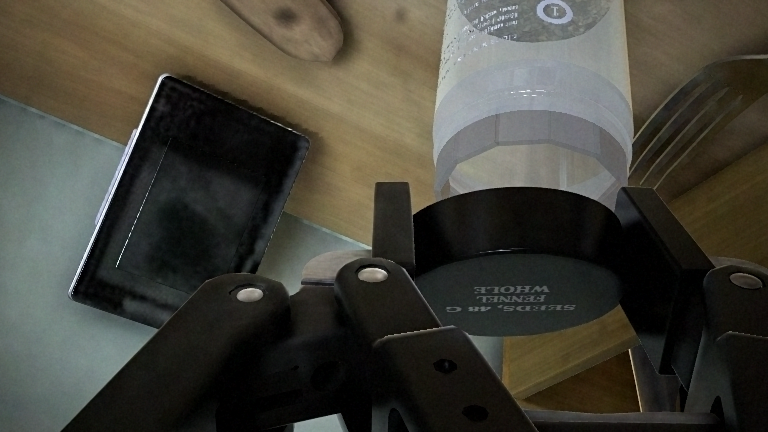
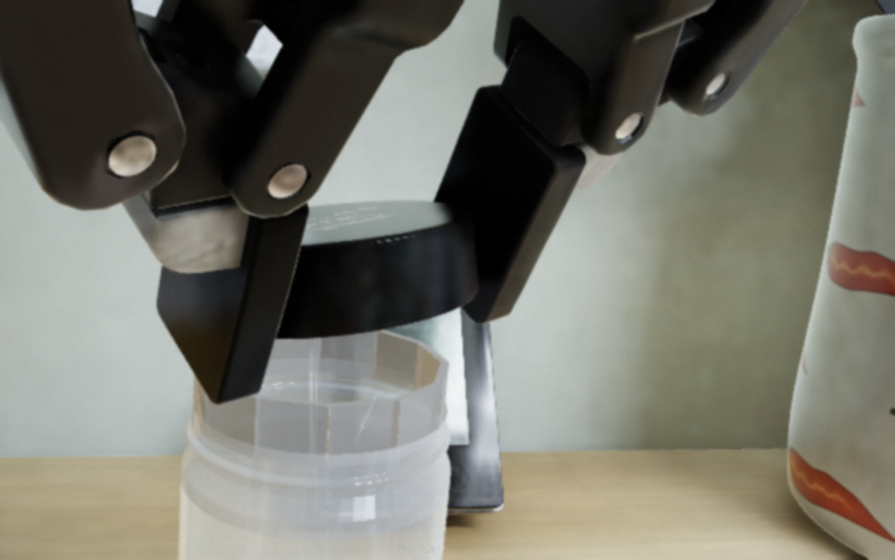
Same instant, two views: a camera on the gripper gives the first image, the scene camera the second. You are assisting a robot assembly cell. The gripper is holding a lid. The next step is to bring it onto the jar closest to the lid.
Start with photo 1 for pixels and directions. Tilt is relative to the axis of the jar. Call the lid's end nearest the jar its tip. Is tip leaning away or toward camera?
toward
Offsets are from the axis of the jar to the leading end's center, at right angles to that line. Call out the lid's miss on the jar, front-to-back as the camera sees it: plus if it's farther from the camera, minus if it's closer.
+2 mm
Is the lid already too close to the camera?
No
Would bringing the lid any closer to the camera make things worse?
No
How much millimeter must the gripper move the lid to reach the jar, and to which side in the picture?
5 mm to the right
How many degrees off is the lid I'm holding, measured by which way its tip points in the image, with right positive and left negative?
-5.0°
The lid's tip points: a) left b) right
a
